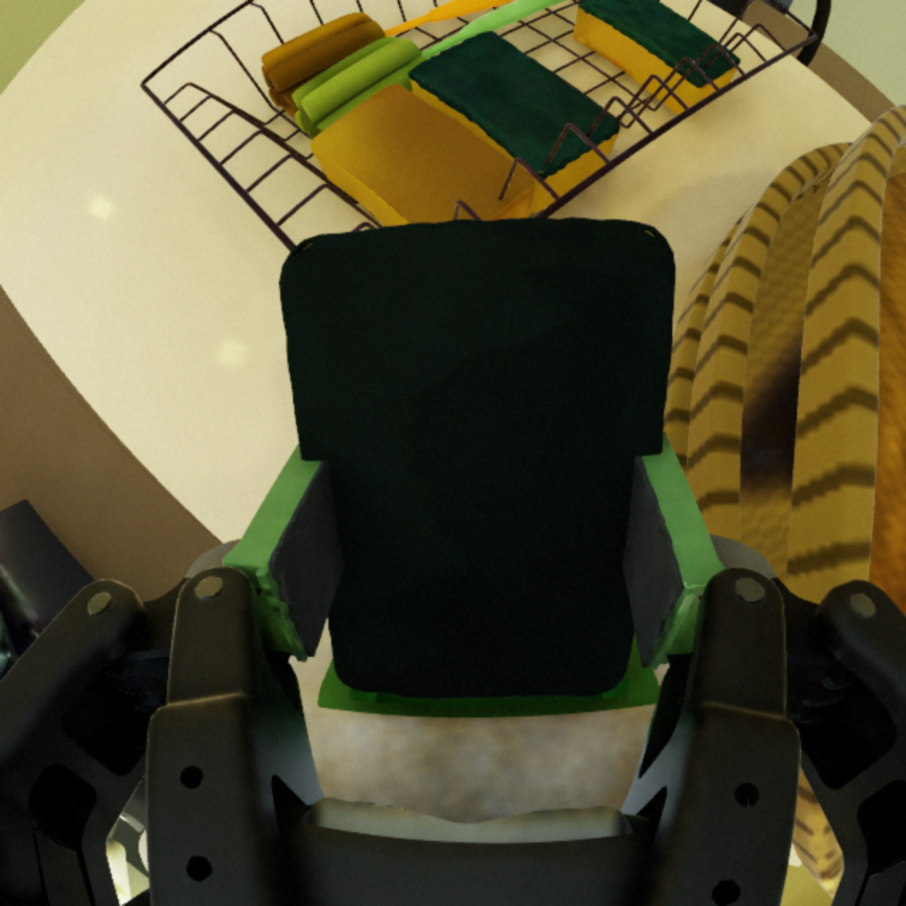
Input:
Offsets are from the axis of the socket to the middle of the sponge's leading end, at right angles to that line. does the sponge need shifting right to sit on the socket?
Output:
yes
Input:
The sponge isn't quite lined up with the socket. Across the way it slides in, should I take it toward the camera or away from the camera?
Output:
away
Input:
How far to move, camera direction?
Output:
2.9 mm away from the camera.
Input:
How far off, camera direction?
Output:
2.9 mm too close to the camera.
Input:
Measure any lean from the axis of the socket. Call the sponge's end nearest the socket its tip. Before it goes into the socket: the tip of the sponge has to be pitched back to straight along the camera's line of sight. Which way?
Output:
Toward the lens
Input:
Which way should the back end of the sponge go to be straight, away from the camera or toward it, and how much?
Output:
Away from the camera, 2 degrees.
